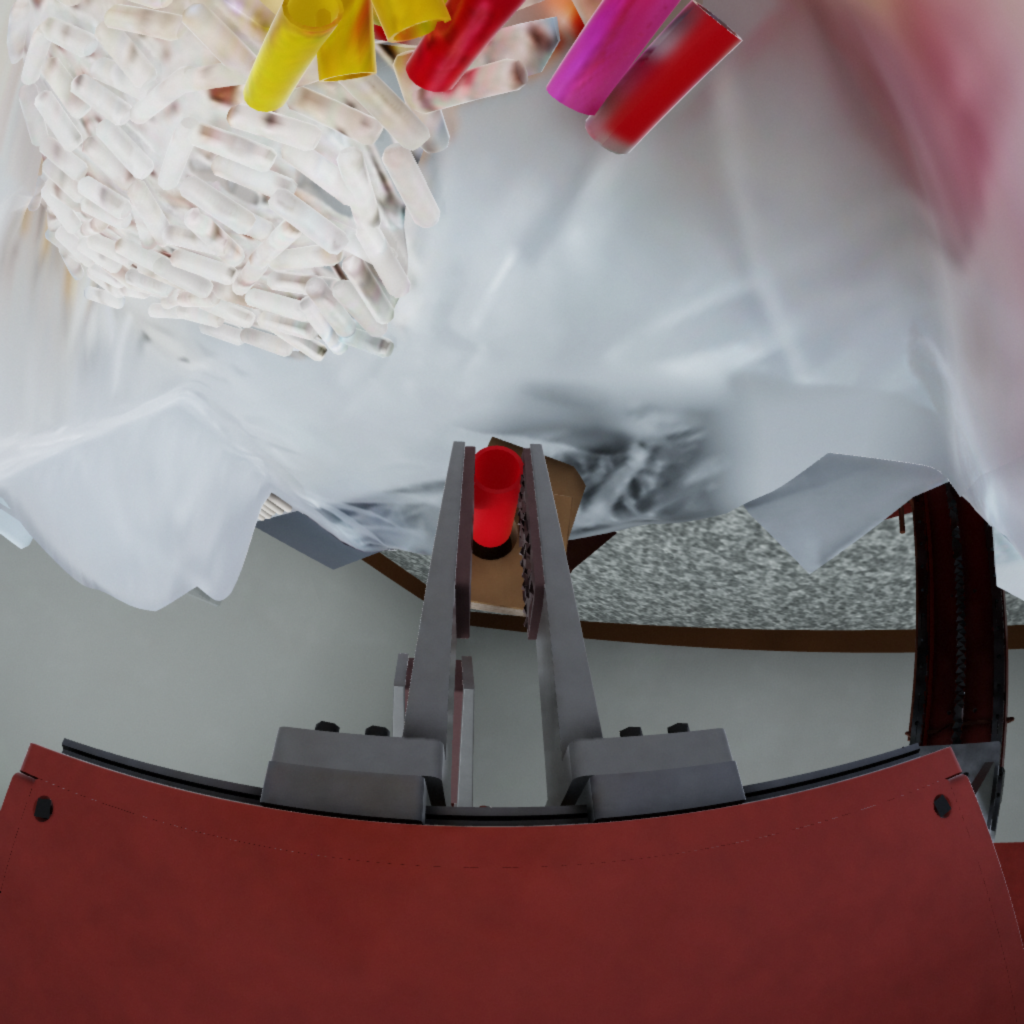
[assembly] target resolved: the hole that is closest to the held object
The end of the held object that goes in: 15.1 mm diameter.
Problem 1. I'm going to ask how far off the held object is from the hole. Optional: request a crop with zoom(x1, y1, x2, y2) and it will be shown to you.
zoom(420, 420, 570, 570)
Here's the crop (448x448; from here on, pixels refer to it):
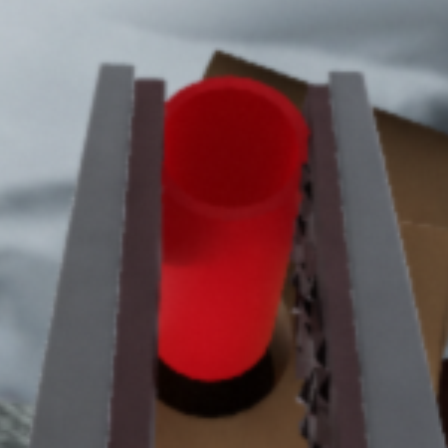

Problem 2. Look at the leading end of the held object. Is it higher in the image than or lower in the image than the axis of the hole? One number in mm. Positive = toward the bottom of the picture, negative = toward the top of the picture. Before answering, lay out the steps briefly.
Leading end at [210, 324], hole at [210, 336]
Gap along the axis ≈ 3.0 mm
Pushed straight in, it lands at [209, 329]
Its miss has a component of 6.9 px toward the top of the picture
Scale that way ≈ 8.11 px/mm
Offset = 6.9 / 8.11 = 0.9 mm
=> -0.9

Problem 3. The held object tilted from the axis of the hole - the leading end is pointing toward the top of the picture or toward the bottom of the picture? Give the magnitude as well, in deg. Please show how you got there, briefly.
Leading end at [210, 324]
30 mm back along its center line: [222, 213]
If it were straight, that would be at [222, 262]
The difference has a component of 51.2 px toward the top of the picture
At about 9.59 px/mm, that's 51.2 / 9.59 = 5.3 mm
Its back end leans asin(5.3 / 30) = 10° that way, so its leading end points toward the bottom of the picture
=> 10° down
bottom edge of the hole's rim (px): [209, 418]
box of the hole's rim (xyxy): [127, 256, 292, 418]
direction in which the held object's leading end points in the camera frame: [-0.08, 0.41, 0.91]
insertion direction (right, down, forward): [-0.08, 0.24, 0.97]
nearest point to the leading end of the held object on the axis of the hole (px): [211, 331]
